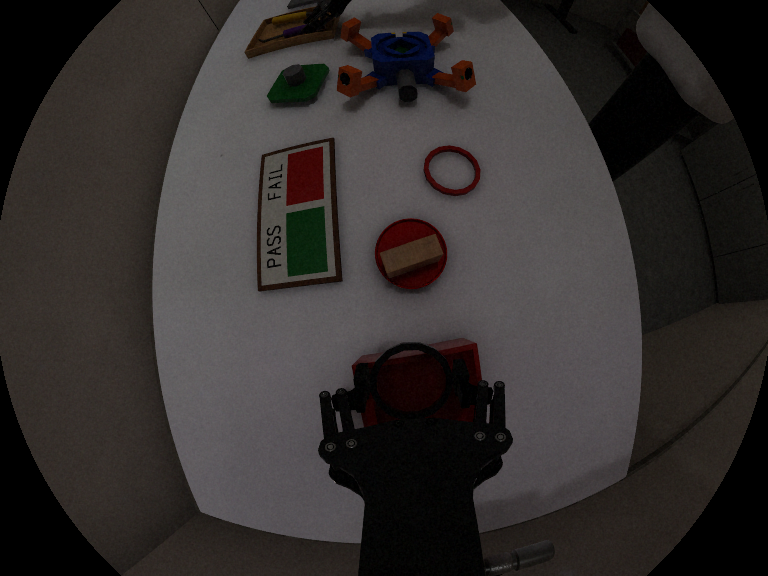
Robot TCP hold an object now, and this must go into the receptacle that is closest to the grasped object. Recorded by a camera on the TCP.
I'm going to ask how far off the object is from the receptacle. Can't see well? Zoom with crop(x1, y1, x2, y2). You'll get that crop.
crop(230, 180, 570, 520)
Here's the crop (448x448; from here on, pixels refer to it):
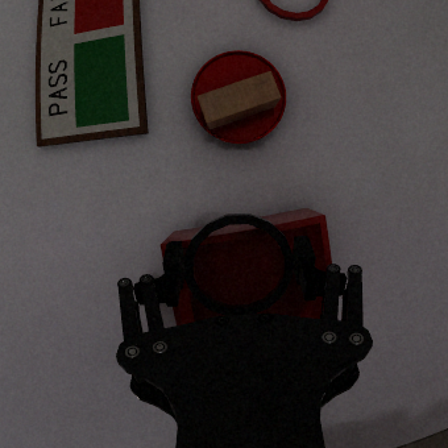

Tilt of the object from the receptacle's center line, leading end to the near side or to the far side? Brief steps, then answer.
If it were straight, the object would be seen about 15° from end-on
It's seen about 19° from end-on
Its tail end leans 19 - 15 = 4° to the far side, so its leading end points to the near side
So: Near side

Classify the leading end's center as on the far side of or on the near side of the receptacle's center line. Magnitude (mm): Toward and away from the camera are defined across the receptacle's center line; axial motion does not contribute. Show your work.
Leading end at x=238, y=265, receptacle at x=256, y=309
Gap along the axis ≈ 5.7 mm
Pushed straight in, it lands at x=238, y=262
Its miss has a component of 49.2 px to the near side
Scale that way ≈ 1.69 px/mm
Offset = 49.2 / 1.69 = 29.1 mm
So: 29.1 mm to the near side

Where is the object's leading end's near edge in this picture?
x=229, y=213

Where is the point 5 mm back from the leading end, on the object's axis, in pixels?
x=238, y=268

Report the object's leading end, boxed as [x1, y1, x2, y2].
[184, 213, 291, 312]

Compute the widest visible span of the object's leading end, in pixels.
107

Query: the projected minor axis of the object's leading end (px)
98

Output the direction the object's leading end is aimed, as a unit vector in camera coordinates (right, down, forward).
[0.07, 0.02, 1.00]

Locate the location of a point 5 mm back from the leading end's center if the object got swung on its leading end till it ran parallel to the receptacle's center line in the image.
x=238, y=267
